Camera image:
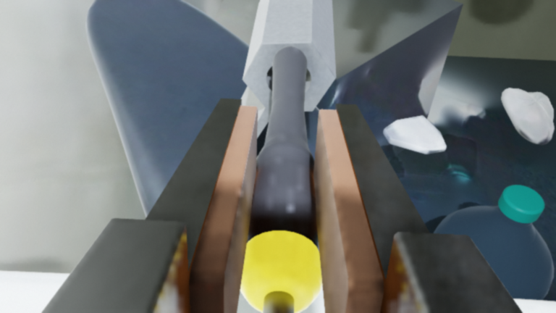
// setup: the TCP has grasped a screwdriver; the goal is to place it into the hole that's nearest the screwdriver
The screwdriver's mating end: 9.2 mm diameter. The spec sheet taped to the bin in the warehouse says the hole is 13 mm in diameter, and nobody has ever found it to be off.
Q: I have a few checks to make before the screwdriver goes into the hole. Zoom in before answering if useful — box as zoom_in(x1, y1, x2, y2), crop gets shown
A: zoom_in(200, 0, 370, 170)
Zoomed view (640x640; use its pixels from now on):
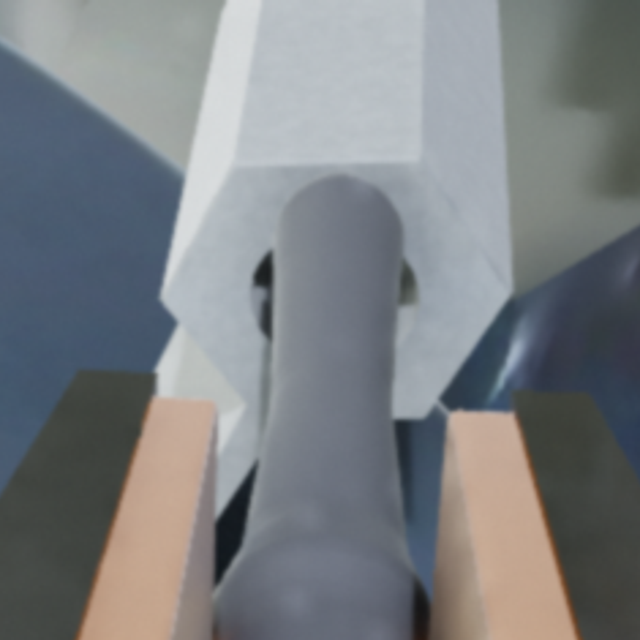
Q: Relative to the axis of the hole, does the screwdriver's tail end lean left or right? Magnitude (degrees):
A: right, 1°
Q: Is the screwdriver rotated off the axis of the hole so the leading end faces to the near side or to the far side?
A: far side
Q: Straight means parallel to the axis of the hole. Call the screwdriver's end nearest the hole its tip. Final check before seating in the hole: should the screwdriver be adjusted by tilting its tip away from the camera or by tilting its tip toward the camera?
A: It should be adjusted by tilting its tip 4° toward the camera.
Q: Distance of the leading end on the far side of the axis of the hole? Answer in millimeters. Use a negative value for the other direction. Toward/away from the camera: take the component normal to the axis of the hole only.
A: -9
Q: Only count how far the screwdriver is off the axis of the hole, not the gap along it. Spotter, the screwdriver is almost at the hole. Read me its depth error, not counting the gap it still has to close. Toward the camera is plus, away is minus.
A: +9 mm
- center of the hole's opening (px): [334, 299]
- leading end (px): [340, 210]
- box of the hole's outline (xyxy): [250, 225, 419, 368]
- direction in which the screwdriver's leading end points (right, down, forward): [0.04, -0.62, 0.78]
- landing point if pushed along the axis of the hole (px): [341, 198]
